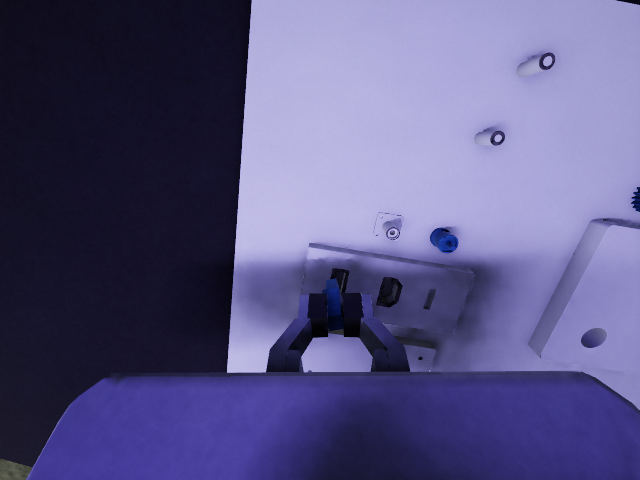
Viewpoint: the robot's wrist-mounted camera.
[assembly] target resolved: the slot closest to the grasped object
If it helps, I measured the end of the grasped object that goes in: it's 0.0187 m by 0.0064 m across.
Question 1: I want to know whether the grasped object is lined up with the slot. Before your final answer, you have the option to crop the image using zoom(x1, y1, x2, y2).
zoom(270, 210, 390, 330)
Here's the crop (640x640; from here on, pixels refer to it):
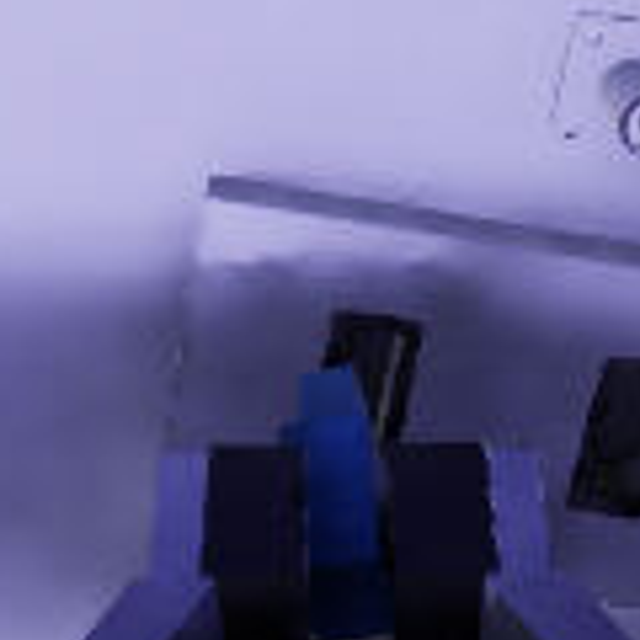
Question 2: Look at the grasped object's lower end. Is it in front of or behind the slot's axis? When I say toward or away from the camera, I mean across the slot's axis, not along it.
In front
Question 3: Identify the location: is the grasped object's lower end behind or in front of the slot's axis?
In front
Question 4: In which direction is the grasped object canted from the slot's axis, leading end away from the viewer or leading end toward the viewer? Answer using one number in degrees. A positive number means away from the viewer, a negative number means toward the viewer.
-7
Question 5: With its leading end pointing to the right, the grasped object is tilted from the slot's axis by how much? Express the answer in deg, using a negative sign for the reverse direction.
1
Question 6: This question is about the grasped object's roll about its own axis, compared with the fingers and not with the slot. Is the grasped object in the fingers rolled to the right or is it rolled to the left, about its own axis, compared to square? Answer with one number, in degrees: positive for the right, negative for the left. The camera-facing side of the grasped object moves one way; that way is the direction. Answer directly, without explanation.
-13
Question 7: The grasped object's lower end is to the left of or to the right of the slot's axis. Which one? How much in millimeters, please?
Left, 2.4 mm
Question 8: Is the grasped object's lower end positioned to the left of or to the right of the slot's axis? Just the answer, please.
Left
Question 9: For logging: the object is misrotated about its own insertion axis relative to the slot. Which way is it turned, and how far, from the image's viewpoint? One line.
counterclockwise 24 degrees
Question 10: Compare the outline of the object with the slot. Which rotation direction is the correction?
Clockwise
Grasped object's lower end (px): (345, 435)
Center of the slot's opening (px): (362, 397)
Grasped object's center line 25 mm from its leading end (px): (348, 589)
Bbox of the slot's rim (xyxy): [321, 326, 405, 465]
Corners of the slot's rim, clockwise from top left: (348, 326), (405, 335), (376, 465), (321, 457)
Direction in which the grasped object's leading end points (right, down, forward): [0.04, -0.45, 0.89]
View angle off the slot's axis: 29°
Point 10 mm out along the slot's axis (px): (365, 436)
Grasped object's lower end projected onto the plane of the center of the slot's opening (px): (340, 341)
